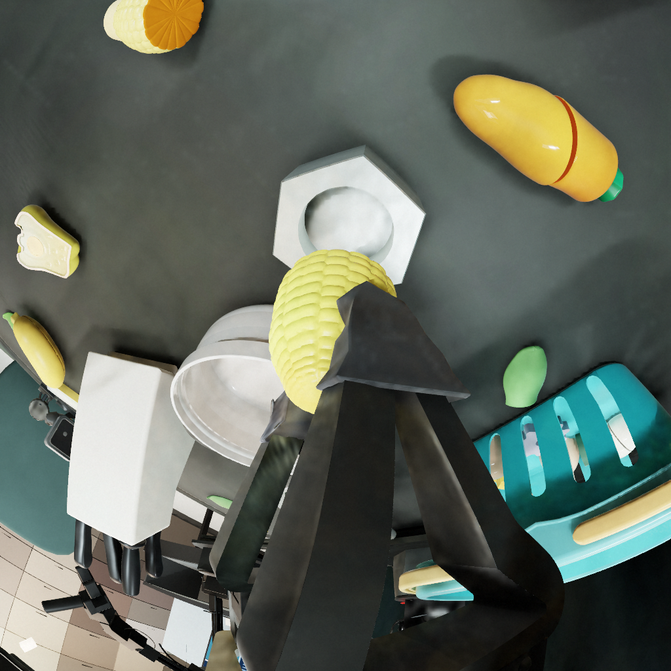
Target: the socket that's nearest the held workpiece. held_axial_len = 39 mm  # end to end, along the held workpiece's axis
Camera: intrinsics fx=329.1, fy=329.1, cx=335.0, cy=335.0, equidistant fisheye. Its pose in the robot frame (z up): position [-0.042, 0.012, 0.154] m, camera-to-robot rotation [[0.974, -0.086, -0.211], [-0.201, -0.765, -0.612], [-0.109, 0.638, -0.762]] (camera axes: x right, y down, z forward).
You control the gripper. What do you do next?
Tilt the held workpiece's back end 5° towards the camera, pivoting on its leading end. Move the held workpiece 2 mm left and 7 mm towards the camera. Then slide it straight in.

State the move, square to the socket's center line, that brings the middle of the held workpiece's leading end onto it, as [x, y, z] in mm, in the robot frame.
[0.7, 7.1, 0.0]

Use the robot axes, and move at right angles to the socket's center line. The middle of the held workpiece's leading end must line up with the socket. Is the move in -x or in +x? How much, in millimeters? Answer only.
1 mm +x

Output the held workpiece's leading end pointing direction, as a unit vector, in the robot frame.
[0.01, 0.09, -1.00]
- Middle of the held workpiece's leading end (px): (337, 298)
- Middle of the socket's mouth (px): (345, 233)
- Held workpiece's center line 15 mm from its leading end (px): (332, 332)
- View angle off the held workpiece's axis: 39°
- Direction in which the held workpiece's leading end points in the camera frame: [0.10, -0.71, 0.70]
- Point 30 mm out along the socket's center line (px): (337, 269)
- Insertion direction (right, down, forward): [0.11, -0.64, 0.76]
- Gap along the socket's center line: 36 mm
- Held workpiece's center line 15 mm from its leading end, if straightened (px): (331, 328)
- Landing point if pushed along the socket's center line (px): (346, 250)
